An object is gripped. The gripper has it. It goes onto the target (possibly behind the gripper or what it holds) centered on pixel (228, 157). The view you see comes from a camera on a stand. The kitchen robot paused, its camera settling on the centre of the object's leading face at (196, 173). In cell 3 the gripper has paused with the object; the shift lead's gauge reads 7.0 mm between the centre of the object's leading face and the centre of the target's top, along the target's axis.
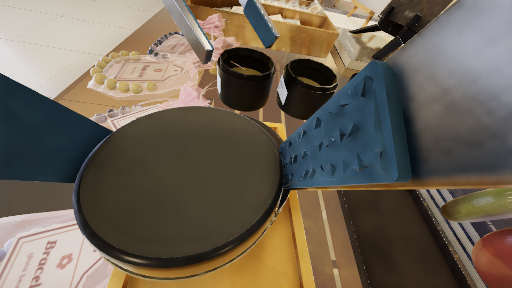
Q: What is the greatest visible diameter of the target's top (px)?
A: 142
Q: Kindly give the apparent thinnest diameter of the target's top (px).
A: 120
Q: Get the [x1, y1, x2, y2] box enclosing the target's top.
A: [153, 111, 294, 231]
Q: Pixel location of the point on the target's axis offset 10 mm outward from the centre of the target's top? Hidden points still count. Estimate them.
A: (229, 145)
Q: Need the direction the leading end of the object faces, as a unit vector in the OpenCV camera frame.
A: [-0.14, 0.71, 0.69]
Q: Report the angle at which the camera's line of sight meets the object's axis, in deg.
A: 36.3
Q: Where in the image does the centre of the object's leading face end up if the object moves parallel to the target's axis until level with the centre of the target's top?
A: (198, 181)
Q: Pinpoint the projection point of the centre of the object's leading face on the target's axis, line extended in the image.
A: (229, 149)
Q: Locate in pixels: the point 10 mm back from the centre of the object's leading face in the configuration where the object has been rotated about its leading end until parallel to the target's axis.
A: (193, 159)
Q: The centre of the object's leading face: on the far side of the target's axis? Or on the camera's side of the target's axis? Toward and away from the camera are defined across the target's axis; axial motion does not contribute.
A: Camera's side
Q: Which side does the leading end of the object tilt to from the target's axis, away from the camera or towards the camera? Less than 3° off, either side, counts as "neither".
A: Towards
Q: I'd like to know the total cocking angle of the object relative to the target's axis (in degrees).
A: 7.7
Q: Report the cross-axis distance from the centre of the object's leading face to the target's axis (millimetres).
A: 17.4
